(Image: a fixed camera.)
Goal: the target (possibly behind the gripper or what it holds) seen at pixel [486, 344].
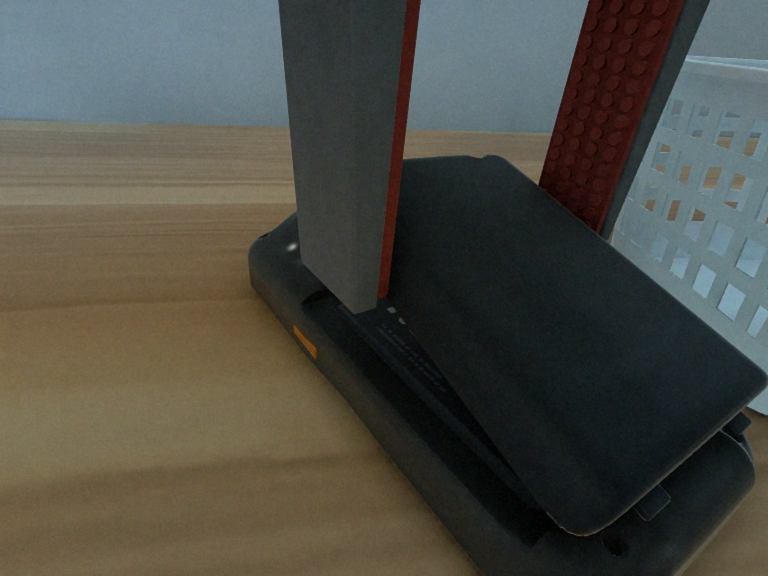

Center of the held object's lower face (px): x=524, y=287
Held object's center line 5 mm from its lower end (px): x=535, y=271
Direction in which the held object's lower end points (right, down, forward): [-0.25, 0.70, 0.67]
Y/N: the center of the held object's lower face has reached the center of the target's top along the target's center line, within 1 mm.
No
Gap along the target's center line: 24 mm
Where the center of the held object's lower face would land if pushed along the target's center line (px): x=503, y=371
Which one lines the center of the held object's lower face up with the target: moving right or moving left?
Left
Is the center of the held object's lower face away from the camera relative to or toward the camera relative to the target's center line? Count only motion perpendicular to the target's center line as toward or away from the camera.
Toward
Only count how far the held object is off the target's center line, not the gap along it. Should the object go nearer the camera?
No
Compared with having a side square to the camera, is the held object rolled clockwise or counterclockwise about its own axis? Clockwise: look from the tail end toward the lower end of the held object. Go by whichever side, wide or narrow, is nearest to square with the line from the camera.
Clockwise
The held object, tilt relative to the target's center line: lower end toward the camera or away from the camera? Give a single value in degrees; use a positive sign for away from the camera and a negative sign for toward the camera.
9
